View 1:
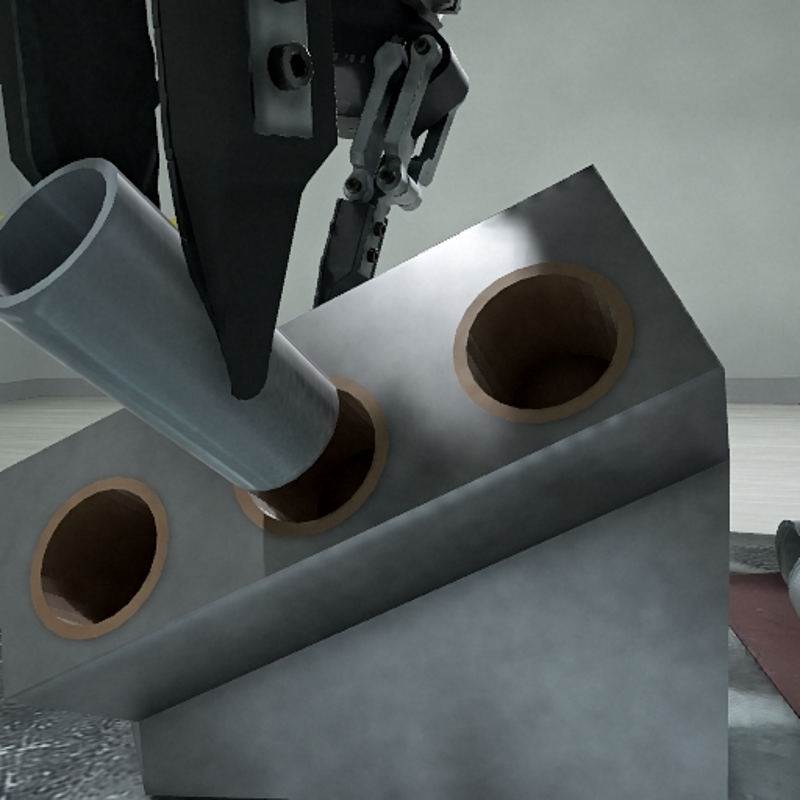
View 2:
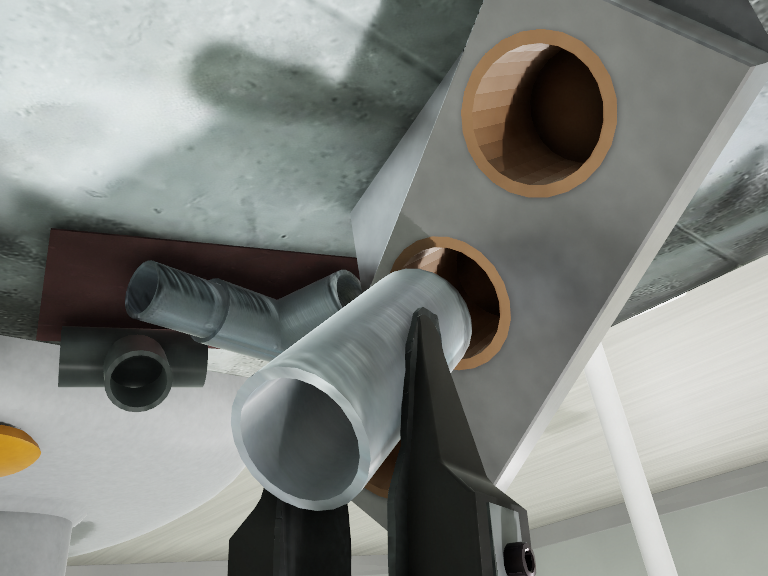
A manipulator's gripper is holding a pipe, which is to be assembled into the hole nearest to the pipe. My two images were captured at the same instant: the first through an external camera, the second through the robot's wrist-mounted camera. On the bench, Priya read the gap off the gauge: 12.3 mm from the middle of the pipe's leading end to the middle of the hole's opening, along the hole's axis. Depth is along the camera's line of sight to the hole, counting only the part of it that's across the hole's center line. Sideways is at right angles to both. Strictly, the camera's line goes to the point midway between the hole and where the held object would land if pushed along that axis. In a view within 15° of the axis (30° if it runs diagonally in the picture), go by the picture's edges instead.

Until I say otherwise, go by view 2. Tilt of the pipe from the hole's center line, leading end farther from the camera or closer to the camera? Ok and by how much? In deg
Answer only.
8° farther

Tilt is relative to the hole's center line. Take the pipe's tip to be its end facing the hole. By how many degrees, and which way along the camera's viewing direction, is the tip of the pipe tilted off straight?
8° away from the camera
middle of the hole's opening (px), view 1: (308, 452)
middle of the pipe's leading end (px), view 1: (278, 427)
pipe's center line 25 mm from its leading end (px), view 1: (185, 349)
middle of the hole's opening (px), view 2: (445, 304)
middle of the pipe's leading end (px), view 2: (417, 322)
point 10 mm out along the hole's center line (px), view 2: (424, 318)
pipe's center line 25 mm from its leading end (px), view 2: (371, 367)
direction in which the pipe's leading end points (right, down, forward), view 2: [0.39, -0.30, 0.87]
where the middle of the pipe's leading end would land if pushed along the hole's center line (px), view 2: (444, 305)
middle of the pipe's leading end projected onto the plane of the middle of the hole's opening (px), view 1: (309, 452)
